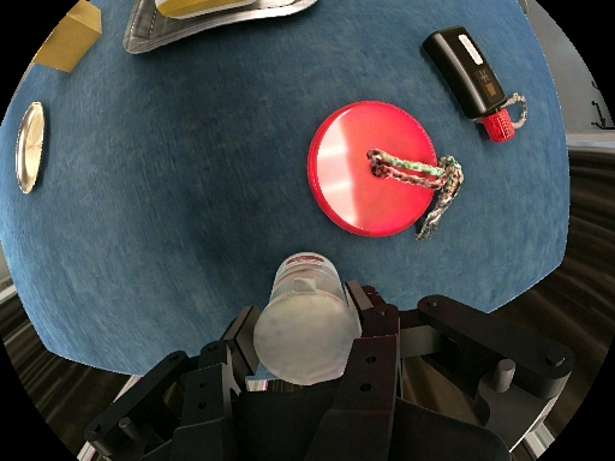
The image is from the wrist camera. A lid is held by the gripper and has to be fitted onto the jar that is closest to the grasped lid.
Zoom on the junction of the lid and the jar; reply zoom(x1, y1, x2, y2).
zoom(190, 220, 370, 400)
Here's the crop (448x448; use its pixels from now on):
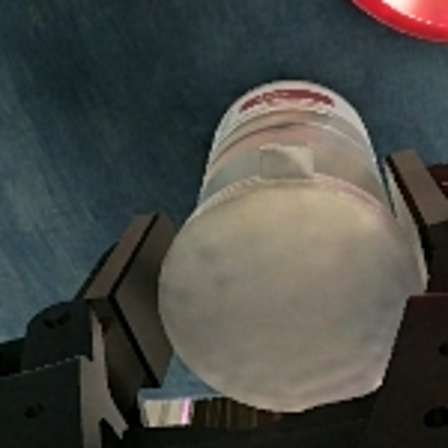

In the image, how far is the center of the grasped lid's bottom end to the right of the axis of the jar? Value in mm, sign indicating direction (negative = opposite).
-0.5

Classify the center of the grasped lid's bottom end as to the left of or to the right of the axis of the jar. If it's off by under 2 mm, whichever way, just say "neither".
neither

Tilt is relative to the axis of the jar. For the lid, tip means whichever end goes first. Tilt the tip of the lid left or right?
Left

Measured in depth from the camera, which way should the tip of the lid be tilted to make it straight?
Toward the camera

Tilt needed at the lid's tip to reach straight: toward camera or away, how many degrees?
Toward, 14°
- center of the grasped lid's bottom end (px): (293, 288)
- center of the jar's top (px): (293, 228)
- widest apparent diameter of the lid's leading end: 248 px
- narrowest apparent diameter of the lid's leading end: 215 px
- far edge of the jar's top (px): (295, 301)
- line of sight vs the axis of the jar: 34°
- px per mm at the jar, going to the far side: 3.3
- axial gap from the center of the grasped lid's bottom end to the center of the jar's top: 23.9 mm
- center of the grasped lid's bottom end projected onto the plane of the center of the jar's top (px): (291, 226)
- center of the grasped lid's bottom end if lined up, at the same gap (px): (295, 292)
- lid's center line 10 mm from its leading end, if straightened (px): (293, 321)
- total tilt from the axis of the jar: 14°
